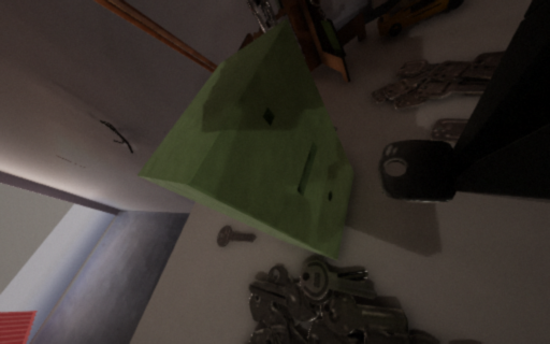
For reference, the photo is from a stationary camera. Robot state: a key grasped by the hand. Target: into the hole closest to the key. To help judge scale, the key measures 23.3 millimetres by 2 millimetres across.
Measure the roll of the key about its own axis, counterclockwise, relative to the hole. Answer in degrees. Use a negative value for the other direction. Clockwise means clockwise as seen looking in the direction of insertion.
+9

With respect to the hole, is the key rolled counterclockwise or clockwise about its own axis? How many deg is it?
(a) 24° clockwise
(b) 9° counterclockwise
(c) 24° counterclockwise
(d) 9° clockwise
b

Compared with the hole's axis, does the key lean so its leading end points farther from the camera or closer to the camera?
Closer

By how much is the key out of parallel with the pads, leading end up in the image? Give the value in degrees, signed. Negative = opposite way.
0

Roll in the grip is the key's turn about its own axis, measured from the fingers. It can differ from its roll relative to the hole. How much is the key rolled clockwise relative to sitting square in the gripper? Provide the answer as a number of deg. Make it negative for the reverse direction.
+1

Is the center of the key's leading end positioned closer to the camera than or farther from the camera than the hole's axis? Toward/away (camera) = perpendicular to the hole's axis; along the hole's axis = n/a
Farther

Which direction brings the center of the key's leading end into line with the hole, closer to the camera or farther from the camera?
Closer
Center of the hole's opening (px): (308, 167)
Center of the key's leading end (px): (377, 168)
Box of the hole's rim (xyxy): [296, 140, 317, 196]
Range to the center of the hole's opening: 8.2 cm
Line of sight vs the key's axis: 88°
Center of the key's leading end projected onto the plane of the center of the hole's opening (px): (311, 167)
